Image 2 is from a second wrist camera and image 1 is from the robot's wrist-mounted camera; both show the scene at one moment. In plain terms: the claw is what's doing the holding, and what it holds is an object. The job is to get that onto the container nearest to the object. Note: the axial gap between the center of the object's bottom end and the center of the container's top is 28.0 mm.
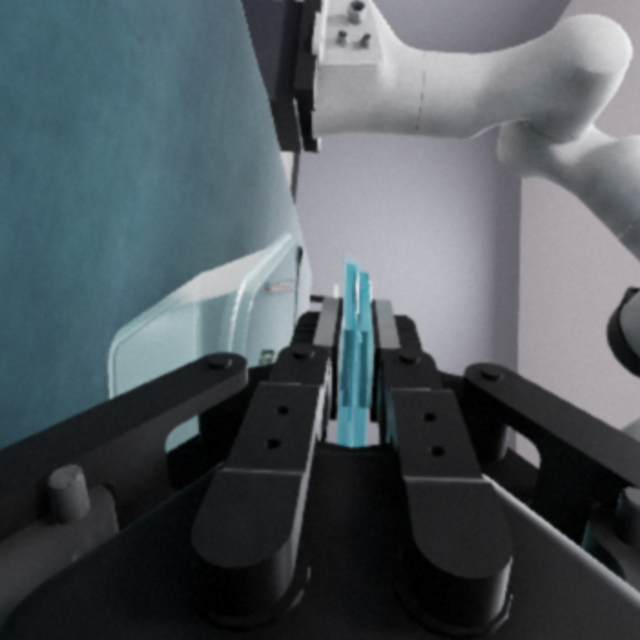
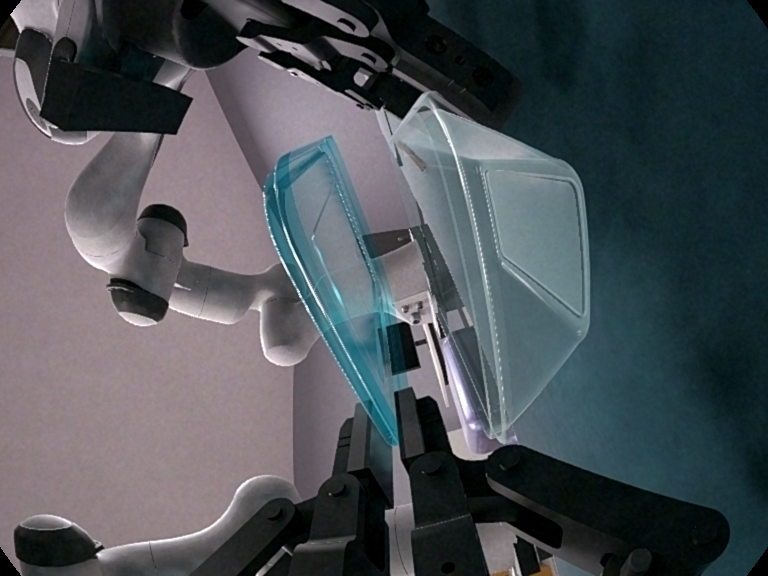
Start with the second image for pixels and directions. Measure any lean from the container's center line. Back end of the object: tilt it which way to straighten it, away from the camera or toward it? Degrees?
Toward the camera, 2°
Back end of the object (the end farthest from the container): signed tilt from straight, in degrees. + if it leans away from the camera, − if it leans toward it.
2°
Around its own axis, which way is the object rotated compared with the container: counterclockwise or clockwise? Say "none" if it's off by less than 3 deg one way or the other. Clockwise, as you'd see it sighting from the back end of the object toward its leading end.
Clockwise
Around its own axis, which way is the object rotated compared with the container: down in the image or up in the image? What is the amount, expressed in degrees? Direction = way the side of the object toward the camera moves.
Down, 8 deg
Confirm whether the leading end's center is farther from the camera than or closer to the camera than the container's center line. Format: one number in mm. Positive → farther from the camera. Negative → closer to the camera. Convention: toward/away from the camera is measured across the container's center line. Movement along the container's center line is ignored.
4.2
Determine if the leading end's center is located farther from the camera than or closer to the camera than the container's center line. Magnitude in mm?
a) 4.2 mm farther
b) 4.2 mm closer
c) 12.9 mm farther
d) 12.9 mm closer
a
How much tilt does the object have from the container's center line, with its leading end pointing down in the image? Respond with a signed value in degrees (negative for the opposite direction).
-2
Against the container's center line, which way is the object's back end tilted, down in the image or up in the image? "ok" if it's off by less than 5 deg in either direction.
ok
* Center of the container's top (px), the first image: [275, 380]
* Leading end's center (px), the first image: [339, 383]
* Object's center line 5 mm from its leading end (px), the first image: [350, 384]
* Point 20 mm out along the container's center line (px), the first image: [320, 383]
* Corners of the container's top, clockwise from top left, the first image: [299, 234], [289, 416], [232, 630], [243, 301]
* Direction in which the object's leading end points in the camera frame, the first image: [-1.00, -0.04, -0.03]
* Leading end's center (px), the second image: [367, 264]
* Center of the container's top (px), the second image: [429, 253]
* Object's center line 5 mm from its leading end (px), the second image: [357, 268]
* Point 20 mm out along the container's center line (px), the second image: [386, 266]
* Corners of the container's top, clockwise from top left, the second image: [420, 92], [495, 460], [430, 299], [386, 142]
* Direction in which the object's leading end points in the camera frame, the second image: [0.95, -0.31, -0.10]
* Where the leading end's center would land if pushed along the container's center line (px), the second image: [426, 247]
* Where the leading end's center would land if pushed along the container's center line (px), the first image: [276, 379]
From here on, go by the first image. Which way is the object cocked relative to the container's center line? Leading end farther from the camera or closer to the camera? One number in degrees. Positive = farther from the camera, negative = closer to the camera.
0
